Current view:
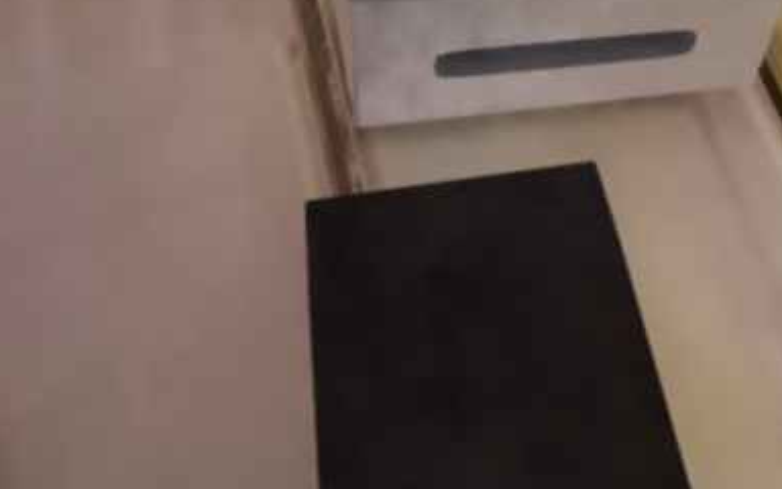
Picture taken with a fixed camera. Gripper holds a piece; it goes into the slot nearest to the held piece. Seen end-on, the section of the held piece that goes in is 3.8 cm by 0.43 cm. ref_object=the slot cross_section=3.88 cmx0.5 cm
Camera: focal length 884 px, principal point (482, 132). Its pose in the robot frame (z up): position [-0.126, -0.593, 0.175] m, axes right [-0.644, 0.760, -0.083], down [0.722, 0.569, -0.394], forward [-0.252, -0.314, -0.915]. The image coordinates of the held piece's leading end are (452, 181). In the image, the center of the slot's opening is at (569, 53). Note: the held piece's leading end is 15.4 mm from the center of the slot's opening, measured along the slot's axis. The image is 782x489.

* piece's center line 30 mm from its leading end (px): (489, 398)
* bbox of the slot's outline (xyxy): [433, 28, 700, 80]
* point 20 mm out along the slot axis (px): (614, 155)
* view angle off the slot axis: 44 degrees
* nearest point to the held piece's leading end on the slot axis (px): (603, 129)
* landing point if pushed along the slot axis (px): (430, 101)
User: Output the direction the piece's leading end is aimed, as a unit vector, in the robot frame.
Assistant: [-0.60, -0.75, -0.29]
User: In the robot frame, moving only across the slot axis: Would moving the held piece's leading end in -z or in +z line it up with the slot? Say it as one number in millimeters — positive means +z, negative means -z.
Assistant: +2
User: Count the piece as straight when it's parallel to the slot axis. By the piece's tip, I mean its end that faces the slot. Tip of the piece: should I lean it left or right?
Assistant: Left.
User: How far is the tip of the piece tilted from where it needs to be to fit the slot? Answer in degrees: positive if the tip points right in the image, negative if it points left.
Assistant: +4°
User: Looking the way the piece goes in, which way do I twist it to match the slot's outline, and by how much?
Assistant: Clockwise, 6°
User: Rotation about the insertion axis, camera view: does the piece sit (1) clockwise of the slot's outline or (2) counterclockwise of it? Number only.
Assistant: 2
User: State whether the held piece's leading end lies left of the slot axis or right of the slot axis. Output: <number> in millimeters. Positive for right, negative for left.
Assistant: -21
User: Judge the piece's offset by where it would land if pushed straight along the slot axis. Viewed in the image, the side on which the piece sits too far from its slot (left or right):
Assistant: Left
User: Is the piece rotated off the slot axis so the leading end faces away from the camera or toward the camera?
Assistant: toward
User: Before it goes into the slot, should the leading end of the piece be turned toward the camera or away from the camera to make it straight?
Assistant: away
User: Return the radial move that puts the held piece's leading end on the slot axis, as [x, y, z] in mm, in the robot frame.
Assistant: [-17.3, 11.2, 1.6]
